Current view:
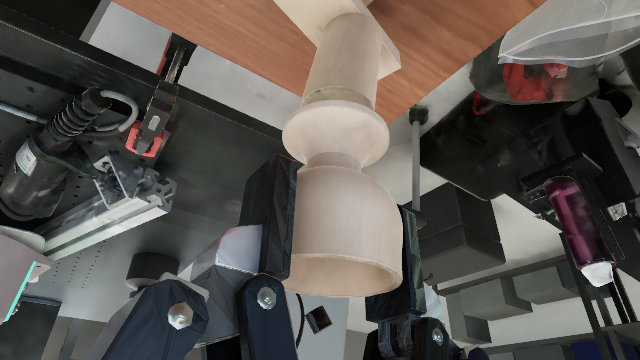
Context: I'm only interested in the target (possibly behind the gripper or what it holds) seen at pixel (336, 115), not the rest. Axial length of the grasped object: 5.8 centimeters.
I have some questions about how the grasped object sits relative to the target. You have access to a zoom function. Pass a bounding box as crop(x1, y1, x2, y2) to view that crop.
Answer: crop(160, 0, 520, 360)
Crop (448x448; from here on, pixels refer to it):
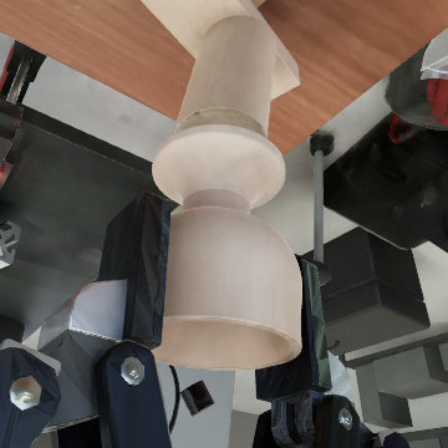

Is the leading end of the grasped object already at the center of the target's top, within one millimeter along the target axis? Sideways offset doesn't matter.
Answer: No

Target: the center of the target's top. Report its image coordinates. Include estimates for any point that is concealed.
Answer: (219, 143)

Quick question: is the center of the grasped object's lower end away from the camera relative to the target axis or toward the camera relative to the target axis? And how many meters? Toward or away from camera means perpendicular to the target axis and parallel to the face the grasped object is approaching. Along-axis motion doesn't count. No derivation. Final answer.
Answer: Toward, 0.002 m

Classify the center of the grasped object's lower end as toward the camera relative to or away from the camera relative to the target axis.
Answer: Toward

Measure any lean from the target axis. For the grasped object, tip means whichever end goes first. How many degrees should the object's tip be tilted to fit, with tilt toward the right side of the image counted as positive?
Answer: -2°

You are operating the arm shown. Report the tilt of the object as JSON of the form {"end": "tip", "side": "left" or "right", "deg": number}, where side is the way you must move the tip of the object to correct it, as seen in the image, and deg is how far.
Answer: {"end": "tip", "side": "left", "deg": 2}

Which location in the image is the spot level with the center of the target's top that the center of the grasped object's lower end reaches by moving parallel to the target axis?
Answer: (218, 138)

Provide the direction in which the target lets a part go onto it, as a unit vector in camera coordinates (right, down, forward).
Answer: [0.03, -0.83, 0.55]

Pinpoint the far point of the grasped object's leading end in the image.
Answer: (218, 202)

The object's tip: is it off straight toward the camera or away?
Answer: Toward, by 3°.

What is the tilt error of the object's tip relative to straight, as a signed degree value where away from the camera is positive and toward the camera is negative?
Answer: -3°

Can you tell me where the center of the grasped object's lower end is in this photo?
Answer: (218, 167)

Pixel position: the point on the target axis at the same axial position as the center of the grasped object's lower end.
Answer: (219, 171)

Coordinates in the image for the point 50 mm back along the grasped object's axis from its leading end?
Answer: (210, 320)

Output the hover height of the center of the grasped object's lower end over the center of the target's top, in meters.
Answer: 0.012 m
